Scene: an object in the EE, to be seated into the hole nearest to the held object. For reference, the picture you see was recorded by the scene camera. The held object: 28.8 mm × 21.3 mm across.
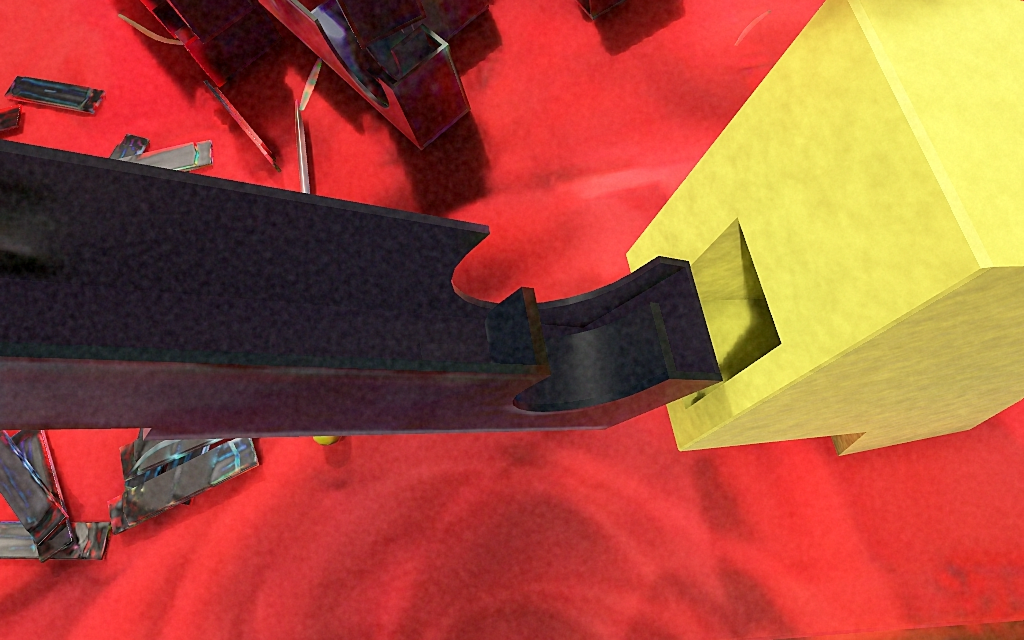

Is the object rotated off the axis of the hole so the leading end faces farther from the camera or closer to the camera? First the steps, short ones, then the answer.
If it were straight, the object would be seen about 61° from end-on
It's seen about 44° from end-on
Its rear end leans 61 - 44 = 17° closer to the camera, so its leading end points farther from the camera
=> Farther
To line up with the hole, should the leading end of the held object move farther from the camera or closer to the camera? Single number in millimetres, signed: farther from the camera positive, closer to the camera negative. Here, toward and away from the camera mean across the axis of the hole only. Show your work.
Leading end at [644, 349], hole at [709, 319]
Gap along the axis ≈ 8.9 mm
Pushed straight in, it lands at [687, 347]
Its miss has a component of 23.3 px farther from the camera
Scale that way ≈ 3.15 px/mm
Offset = 23.3 / 3.15 = 7.4 mm
=> -7.4
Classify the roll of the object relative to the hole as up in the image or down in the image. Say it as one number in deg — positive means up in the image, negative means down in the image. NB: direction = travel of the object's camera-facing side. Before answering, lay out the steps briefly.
Across its leading end, its midline runs from [631, 295] to [658, 407]
Matched to the hole, that would run from [629, 297] to [661, 406]
So it's rolled about 3° down in the image
=> -3
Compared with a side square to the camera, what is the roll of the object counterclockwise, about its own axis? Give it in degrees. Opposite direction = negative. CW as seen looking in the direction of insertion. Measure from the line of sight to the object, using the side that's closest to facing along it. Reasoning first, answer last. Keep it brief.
Across its leading end, its midline runs from [631, 295] to [658, 407]
Square to the camera, that would run from [648, 290] to [640, 409]
So it's rolled about 23° counterclockwise
=> 23
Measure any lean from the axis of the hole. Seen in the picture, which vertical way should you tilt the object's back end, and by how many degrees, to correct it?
Down, 5°
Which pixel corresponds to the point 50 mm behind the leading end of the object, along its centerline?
[388, 332]
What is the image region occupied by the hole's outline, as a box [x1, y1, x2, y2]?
[655, 217, 781, 409]
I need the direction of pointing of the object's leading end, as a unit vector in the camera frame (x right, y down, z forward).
[0.81, 0.07, 0.58]
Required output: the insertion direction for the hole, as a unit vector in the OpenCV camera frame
[0.95, -0.03, 0.31]
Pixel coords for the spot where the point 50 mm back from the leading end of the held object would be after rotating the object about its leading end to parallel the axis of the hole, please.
[360, 364]
